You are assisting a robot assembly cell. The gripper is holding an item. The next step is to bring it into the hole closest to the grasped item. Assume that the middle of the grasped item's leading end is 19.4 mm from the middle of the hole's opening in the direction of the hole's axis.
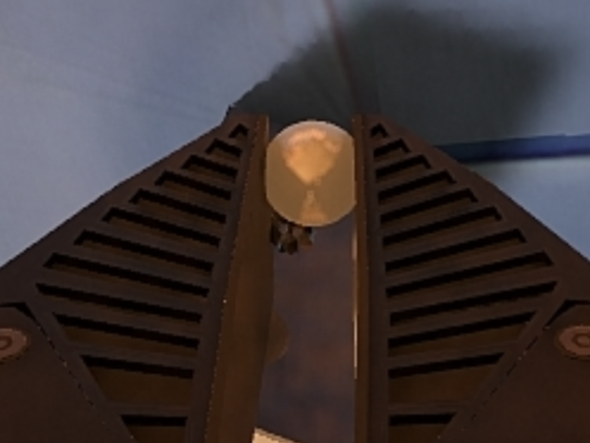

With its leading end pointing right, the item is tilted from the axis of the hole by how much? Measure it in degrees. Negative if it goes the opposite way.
+1
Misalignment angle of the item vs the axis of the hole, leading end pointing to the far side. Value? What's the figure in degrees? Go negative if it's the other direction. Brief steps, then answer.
If it were straight, the item would be seen about 51° from end-on
It's seen about 46° from end-on
Its tail end leans 51 - 46 = 5° to the near side, so its leading end points to the far side
Final answer: +5
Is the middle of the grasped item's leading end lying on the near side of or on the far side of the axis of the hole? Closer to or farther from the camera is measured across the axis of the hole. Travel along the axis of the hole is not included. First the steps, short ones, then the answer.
Leading end at [281, 251], hole at [244, 328]
Gap along the axis ≈ 19.4 mm
Pushed straight in, it lands at [239, 347]
Its miss has a component of 19.6 px to the near side
Scale that way ≈ 4.86 px/mm
Offset = 19.6 / 4.86 = 4.0 mm
Final answer: Near side
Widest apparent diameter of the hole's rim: 96 px
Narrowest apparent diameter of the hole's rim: 67 px
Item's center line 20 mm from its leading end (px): [325, 145]
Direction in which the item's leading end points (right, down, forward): [-0.33, 0.74, 0.59]
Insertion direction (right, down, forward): [-0.36, 0.77, 0.52]
